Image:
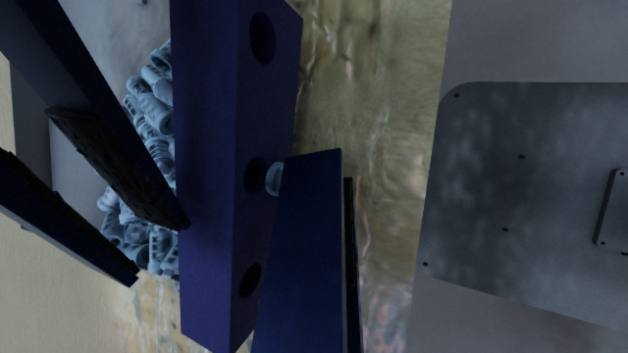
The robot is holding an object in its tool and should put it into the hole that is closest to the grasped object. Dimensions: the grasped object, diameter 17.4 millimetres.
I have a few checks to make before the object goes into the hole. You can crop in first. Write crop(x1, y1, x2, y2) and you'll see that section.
crop(210, 140, 310, 240)
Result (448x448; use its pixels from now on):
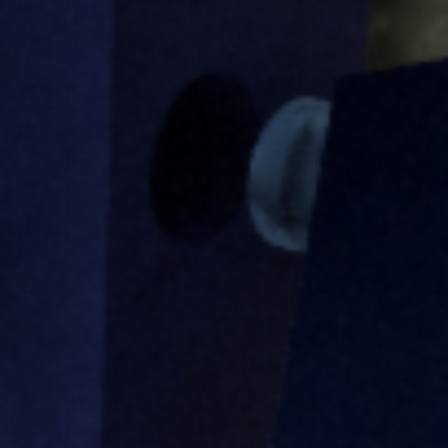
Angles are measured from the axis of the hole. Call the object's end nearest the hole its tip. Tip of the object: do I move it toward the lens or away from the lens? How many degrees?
Toward the lens, 5.2°
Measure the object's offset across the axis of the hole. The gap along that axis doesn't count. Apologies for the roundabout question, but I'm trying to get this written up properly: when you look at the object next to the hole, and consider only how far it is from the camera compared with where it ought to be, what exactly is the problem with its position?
It's too far from the camera
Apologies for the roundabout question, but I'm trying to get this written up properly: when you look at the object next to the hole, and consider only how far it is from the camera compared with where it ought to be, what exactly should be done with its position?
Move it closer to the camera
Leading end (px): (294, 171)
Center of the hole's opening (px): (208, 159)
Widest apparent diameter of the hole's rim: 178 px
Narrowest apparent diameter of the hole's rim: 104 px
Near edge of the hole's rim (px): (153, 146)
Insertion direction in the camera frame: [-0.91, -0.20, 0.36]
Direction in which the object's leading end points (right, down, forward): [-0.88, -0.18, 0.44]
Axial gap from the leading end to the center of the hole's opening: 3.0 mm
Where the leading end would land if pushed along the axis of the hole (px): (272, 166)
